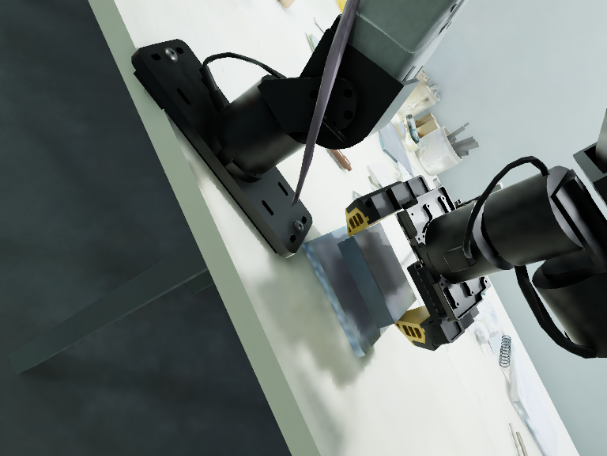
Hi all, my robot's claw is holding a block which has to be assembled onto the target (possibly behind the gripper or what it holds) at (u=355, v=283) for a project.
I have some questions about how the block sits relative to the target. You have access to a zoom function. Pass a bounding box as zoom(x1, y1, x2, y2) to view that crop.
zoom(220, 196, 480, 456)
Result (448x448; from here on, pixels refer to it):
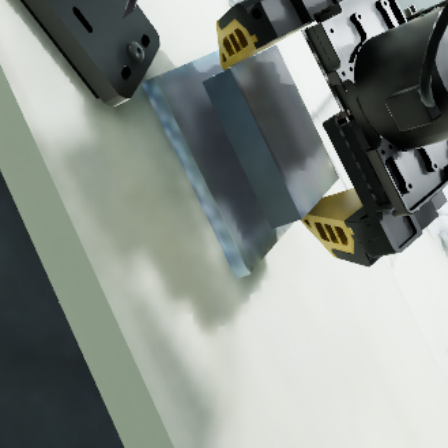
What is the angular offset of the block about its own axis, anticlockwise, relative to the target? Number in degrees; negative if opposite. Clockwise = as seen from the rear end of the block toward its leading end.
0
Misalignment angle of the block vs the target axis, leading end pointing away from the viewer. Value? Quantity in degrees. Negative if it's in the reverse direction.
4
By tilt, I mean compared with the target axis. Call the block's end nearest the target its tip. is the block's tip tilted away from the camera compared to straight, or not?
yes
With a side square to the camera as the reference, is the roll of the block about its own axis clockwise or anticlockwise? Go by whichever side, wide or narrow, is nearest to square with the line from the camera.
Anticlockwise
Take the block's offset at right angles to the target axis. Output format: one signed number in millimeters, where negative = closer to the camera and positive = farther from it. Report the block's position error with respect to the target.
9.2
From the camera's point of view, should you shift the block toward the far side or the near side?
The near side
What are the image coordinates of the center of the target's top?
(234, 149)
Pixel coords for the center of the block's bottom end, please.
(260, 136)
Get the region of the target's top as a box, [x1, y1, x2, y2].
[152, 47, 303, 275]
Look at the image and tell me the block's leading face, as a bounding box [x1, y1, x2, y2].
[200, 56, 313, 228]
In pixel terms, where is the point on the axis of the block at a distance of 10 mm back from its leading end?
(274, 131)
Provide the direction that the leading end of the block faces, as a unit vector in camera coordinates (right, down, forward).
[-0.74, 0.39, 0.55]
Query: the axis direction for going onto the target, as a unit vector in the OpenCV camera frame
[-0.77, 0.41, 0.49]
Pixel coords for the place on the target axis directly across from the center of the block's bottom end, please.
(255, 140)
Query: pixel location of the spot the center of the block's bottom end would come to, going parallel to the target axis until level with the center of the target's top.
(240, 145)
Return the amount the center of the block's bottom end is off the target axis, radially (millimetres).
9.2
